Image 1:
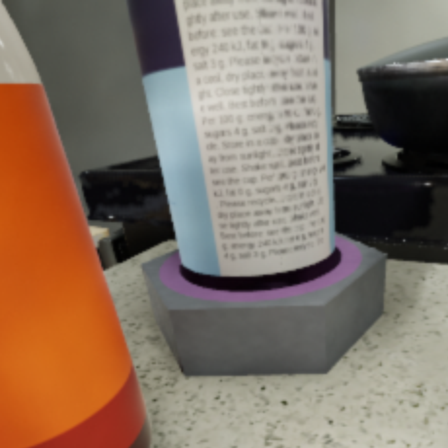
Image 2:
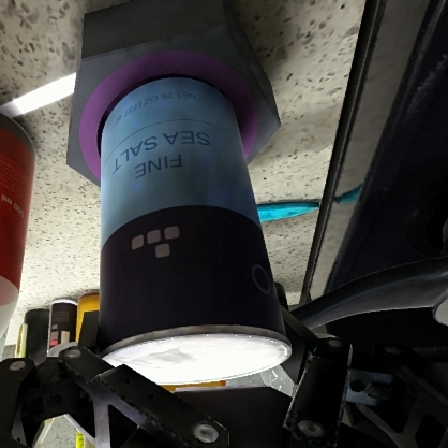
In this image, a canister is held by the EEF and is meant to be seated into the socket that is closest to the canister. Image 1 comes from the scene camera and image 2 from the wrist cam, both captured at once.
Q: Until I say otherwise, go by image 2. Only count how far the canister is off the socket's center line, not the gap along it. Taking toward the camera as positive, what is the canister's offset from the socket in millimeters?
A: 2 mm

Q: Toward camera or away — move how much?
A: 2 mm away from the camera.

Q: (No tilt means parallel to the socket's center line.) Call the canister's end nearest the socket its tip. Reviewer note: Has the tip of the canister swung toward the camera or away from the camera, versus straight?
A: The tip has swung 2° away from the camera.

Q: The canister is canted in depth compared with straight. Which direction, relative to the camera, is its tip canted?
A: Away from the camera

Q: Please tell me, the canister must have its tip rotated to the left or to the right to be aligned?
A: To the right.
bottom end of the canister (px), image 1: (258, 250)
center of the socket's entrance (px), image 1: (260, 258)
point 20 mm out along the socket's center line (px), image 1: (257, 221)
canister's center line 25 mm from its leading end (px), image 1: (253, 202)
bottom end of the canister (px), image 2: (168, 148)
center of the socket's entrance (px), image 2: (167, 146)
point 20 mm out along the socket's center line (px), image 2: (169, 170)
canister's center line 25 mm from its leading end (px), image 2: (172, 178)
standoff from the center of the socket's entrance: 4 mm
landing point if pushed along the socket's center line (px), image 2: (168, 143)
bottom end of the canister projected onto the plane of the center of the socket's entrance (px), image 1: (259, 257)

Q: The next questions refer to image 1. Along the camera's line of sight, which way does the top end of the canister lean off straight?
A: Away from the camera
